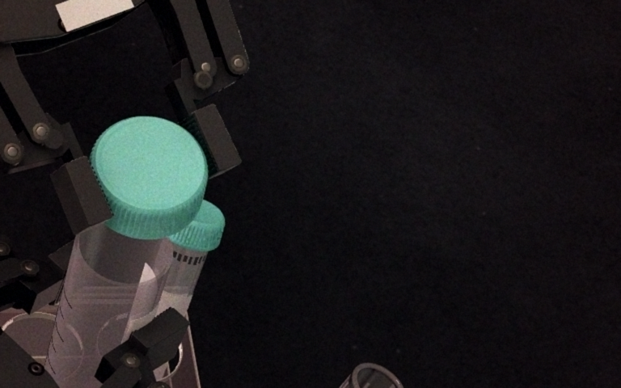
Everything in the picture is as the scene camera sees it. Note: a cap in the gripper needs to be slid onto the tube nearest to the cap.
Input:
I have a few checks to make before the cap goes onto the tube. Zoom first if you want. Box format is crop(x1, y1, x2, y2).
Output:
crop(30, 80, 270, 320)
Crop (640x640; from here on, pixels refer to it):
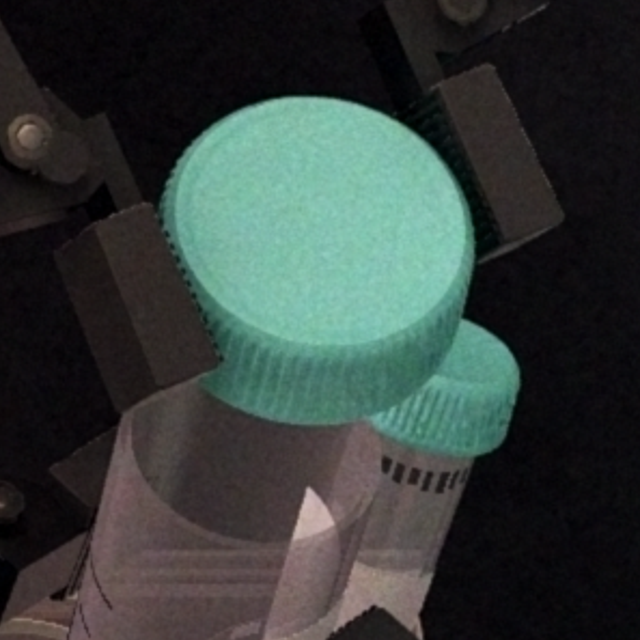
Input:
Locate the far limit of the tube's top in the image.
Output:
(279, 347)
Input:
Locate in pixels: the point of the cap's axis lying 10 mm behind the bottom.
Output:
(316, 239)
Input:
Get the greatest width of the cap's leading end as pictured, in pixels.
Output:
320 px
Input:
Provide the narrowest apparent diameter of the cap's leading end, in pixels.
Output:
268 px
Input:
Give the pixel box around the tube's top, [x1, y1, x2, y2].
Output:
[119, 342, 382, 551]
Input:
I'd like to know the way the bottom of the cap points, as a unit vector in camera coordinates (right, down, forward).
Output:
[-0.20, 0.52, 0.83]
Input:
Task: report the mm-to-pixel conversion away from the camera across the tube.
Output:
7.3
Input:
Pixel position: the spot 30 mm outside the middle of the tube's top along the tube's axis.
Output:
(302, 263)
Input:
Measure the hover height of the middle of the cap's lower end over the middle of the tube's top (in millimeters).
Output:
6.0 mm
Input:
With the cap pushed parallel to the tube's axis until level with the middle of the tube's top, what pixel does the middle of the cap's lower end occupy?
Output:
(293, 324)
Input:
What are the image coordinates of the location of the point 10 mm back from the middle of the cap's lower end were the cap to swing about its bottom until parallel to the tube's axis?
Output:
(320, 228)
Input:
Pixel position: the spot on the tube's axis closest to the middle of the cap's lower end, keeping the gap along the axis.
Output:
(261, 409)
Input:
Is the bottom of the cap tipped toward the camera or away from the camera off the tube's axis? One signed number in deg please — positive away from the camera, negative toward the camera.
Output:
9
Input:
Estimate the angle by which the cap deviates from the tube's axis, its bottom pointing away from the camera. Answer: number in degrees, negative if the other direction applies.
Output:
9
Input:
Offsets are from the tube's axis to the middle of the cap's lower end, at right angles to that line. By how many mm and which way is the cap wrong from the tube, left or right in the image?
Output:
0.9 mm right
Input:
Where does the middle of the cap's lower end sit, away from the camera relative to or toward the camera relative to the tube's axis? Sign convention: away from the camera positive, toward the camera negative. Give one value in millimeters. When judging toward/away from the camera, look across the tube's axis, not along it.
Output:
17.9
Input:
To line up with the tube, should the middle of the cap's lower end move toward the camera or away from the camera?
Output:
Toward
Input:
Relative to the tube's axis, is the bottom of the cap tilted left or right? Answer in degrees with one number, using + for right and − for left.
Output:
1
